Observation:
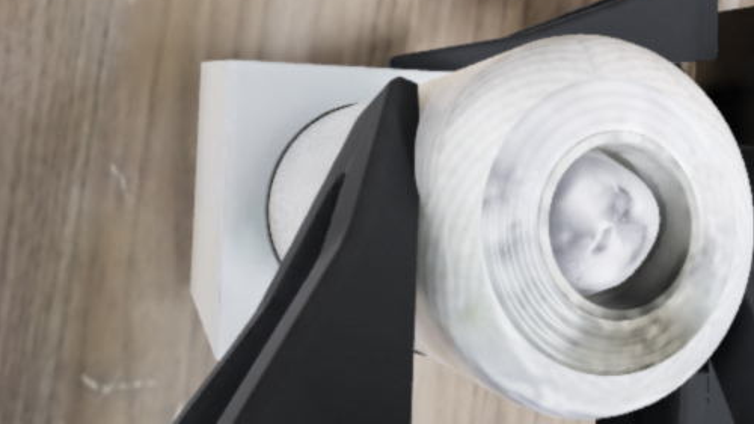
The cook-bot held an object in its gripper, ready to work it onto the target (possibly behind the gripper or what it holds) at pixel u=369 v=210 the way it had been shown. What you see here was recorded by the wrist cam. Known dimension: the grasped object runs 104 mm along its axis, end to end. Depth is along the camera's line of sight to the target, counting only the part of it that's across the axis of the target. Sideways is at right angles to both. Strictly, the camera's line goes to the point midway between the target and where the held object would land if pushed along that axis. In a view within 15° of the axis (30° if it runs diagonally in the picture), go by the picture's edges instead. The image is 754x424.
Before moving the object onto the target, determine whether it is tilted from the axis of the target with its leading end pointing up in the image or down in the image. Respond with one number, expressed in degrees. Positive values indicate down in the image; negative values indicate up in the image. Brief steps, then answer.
Leading end at (371, 208)
50 mm back along its center line: (455, 213)
If it were straight, that would be at (447, 249)
The difference has a component of 34.6 px up in the image
At about 5.77 px/mm, that's 34.6 / 5.77 = 6.0 mm
Its tail end leans asin(6.0 / 50) = 7° that way, so its leading end points down in the image
So: 7
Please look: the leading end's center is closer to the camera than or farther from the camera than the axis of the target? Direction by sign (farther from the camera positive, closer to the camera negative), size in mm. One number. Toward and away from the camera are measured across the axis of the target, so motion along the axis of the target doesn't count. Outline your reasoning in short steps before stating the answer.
Leading end at (371, 208), target at (369, 210)
Gap along the axis ≈ 3.3 mm
Pushed straight on, it lands at (367, 206)
Its miss has a component of 3.9 px closer to the camera
Scale that way ≈ 4.17 px/mm
Offset = 3.9 / 4.17 = 0.9 mm
So: -0.9
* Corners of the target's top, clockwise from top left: (228, 58), (508, 74), (494, 346), (214, 362)
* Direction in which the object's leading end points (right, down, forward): [-0.38, 0.09, 0.92]
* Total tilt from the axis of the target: 7°
